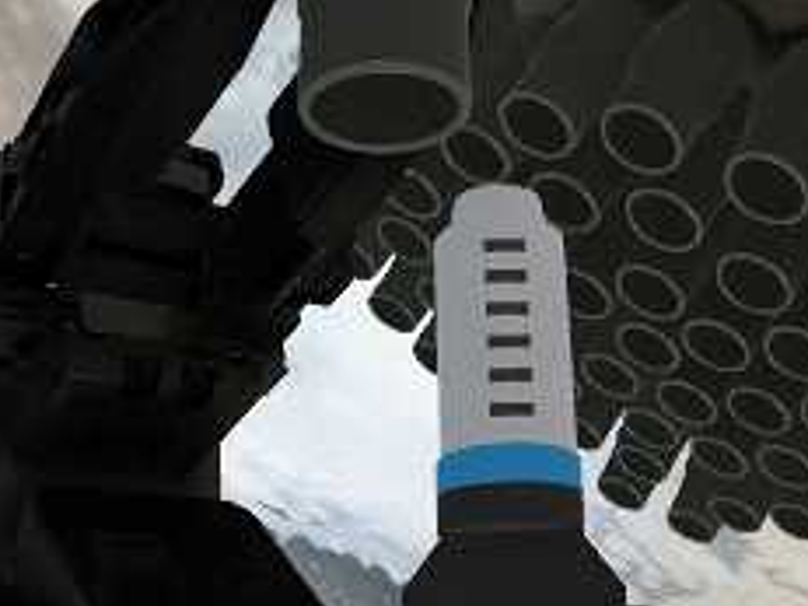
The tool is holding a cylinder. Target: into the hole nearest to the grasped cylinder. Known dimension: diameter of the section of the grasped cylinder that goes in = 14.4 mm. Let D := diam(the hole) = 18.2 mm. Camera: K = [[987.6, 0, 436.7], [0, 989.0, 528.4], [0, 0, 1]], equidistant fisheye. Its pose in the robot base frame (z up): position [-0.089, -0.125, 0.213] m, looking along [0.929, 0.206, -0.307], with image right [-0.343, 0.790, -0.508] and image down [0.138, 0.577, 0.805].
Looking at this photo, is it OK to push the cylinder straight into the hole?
No. Move the cylinder 12.9 mm to the left and 1.3 mm away from the viewer. Then push it straight in.
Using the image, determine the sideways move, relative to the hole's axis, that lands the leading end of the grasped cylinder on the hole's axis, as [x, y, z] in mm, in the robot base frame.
[5.9, -9.5, 6.5]
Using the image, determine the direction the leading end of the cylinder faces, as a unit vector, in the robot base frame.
[0.02, -0.56, -0.83]
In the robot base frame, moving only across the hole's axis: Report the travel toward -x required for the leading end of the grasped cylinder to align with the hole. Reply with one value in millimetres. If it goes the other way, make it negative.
-5.9
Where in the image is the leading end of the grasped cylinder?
(497, 205)
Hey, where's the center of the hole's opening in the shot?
(384, 113)
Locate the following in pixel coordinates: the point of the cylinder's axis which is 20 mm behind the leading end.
(504, 369)
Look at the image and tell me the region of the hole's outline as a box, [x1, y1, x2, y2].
[308, 72, 460, 150]
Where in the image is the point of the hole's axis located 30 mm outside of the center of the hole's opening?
(387, 344)
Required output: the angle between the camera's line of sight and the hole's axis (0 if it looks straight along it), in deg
58
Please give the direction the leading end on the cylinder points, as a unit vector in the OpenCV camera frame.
[-0.02, -0.99, 0.16]
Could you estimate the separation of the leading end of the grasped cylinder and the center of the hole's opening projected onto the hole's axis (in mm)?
13.8
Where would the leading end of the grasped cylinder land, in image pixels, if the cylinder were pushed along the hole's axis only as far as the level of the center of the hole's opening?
(491, 104)
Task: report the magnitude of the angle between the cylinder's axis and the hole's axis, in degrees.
1
